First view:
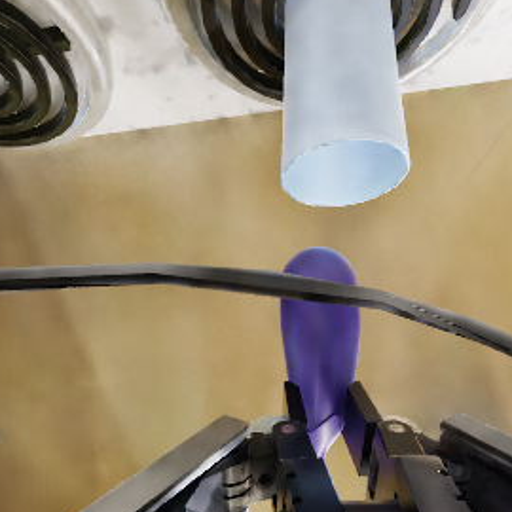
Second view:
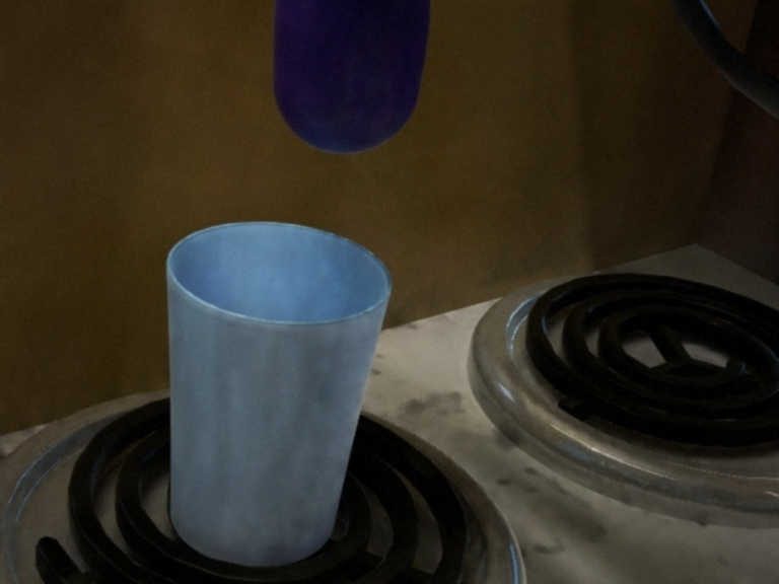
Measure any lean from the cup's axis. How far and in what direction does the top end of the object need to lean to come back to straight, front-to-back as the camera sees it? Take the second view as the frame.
5° toward the camera

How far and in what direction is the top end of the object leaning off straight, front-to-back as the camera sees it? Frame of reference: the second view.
5° away from the camera

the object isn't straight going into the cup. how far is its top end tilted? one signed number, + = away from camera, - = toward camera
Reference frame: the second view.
+5°

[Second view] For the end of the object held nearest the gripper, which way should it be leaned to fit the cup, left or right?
right

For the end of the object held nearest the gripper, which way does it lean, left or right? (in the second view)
left

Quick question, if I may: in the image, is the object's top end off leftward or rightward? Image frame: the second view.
It is off 4° leftward.

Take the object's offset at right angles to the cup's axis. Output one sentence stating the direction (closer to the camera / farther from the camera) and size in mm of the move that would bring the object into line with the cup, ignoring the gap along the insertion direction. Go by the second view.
Move it 7.1 mm closer to the camera.

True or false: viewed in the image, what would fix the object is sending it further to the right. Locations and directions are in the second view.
False

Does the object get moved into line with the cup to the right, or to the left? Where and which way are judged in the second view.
left

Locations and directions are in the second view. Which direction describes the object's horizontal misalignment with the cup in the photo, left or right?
Right
